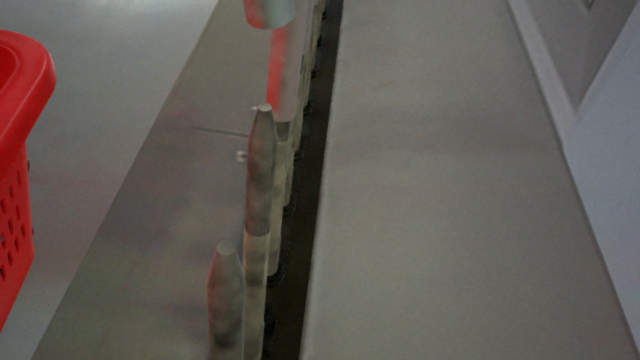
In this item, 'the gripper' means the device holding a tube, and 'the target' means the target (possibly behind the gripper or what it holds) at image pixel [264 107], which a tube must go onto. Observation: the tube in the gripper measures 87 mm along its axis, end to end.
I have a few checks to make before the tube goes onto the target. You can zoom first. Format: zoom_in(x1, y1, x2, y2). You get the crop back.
zoom_in(210, 0, 380, 170)
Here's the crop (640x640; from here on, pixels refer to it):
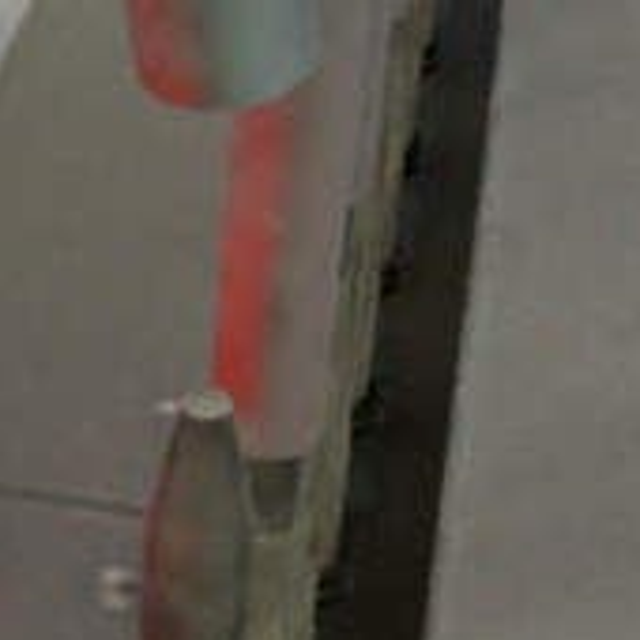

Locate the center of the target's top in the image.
[206, 402]

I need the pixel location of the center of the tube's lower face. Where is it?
[226, 56]

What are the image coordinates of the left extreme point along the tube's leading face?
[134, 63]

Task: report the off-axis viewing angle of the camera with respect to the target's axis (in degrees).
53.3

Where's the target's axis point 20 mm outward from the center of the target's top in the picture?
[220, 166]

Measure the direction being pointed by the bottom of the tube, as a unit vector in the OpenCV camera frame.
[0.07, 0.63, 0.77]

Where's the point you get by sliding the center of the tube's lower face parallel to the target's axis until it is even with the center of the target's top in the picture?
[206, 402]

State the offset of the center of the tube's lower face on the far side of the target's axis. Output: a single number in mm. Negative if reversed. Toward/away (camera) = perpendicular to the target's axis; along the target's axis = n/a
0

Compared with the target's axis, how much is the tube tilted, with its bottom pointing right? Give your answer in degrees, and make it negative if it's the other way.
+10.9

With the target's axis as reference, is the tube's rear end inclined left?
Yes

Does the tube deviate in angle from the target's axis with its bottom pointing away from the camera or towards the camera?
Away

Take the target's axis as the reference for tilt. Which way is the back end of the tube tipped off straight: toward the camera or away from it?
The back end is tipped toward the camera.
